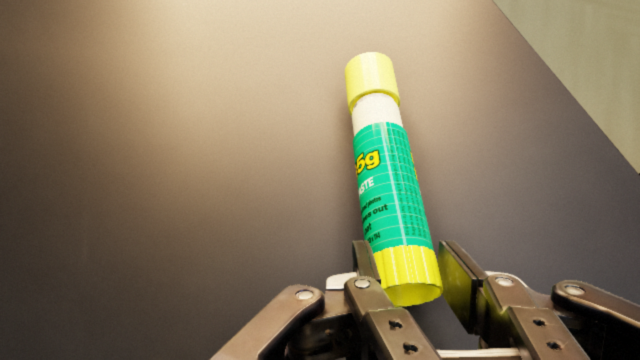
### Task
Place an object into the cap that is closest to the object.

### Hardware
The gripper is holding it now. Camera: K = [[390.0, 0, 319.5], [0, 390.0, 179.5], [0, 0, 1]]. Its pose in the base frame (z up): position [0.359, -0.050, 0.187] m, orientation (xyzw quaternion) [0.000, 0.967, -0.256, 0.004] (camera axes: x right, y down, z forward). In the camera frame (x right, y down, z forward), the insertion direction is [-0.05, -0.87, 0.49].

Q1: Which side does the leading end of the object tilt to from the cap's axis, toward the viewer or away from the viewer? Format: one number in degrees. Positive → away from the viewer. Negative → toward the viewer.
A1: 5
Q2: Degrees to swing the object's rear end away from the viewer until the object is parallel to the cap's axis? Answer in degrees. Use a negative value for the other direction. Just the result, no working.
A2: 5
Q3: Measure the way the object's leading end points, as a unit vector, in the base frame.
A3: [0.05, -0.99, -0.09]
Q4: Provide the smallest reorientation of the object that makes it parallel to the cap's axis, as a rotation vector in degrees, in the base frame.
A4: [-5, 0, 0]
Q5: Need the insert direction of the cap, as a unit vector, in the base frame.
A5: [0.06, -1.00, 0.00]
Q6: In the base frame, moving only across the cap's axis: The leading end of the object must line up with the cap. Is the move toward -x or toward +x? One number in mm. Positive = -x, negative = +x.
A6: 0.2
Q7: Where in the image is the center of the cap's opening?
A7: [374, 107]
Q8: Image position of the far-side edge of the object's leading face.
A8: [376, 122]
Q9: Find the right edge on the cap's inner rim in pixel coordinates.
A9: [398, 102]
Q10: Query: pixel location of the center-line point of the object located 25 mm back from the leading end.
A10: [379, 141]
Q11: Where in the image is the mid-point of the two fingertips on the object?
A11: [401, 262]
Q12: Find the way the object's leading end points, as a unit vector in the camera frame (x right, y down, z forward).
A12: [-0.04, -0.82, 0.57]
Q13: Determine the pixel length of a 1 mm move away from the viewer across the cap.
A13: 1.1
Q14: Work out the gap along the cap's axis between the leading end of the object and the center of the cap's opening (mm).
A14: 1.5
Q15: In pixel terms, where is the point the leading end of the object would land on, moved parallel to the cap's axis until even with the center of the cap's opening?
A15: [373, 106]
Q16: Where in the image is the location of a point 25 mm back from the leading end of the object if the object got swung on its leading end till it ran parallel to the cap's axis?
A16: [379, 143]
